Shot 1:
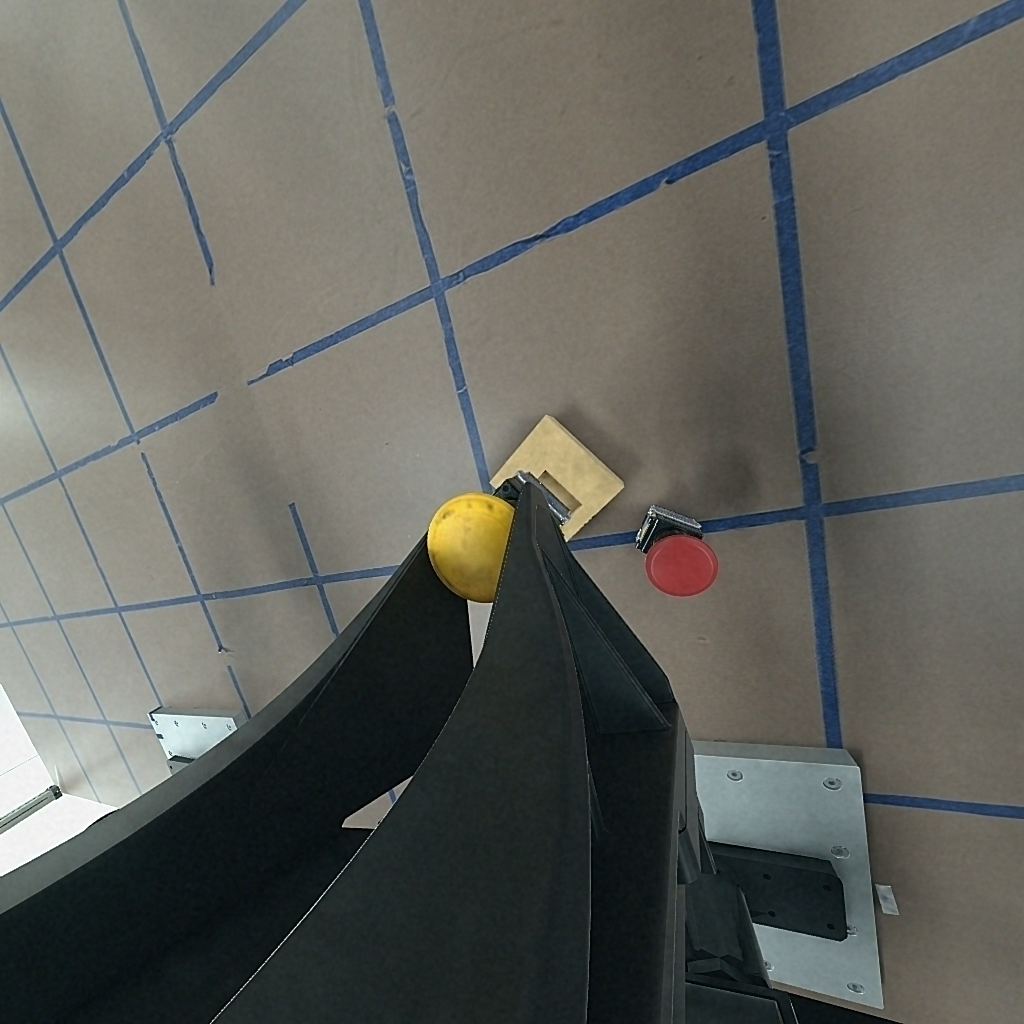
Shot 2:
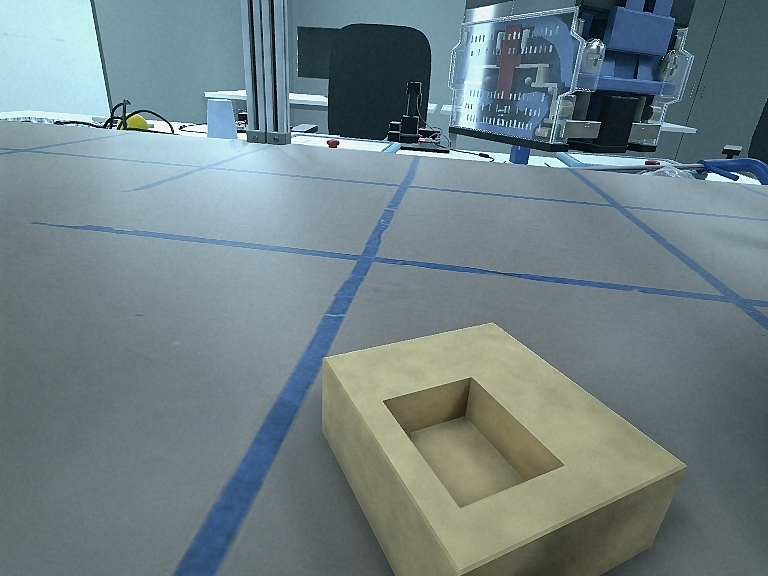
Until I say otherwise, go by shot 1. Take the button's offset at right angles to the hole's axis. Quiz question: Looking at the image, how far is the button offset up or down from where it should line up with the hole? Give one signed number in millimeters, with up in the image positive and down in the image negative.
+9.6 mm

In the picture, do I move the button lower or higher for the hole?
Move it lower in the picture.

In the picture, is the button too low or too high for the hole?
It's too high in the picture.

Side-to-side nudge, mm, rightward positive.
-4.3 mm

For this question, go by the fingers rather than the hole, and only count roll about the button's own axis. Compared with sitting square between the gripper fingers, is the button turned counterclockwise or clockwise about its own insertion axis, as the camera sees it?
Counterclockwise

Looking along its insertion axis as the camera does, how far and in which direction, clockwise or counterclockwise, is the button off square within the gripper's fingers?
It's 25° counterclockwise off square in the fingers.

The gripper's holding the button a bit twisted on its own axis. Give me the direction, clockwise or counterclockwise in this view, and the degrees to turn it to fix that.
Clockwise, 25°
